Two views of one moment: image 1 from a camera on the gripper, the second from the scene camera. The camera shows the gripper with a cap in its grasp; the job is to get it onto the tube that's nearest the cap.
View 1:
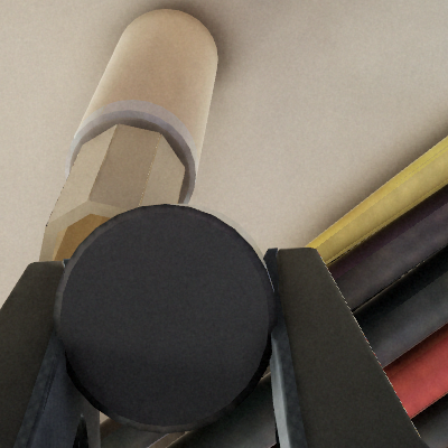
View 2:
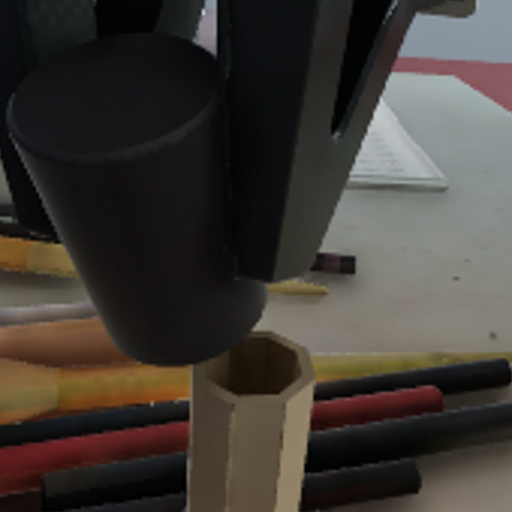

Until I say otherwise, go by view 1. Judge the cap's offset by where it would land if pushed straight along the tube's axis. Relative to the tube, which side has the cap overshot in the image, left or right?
Right
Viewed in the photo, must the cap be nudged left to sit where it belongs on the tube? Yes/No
Yes
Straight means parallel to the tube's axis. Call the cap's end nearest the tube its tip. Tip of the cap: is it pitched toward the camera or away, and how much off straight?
Away, 22°
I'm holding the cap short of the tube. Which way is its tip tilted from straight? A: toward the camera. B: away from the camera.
B
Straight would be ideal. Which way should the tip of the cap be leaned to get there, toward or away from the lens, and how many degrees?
Toward the lens, 22°
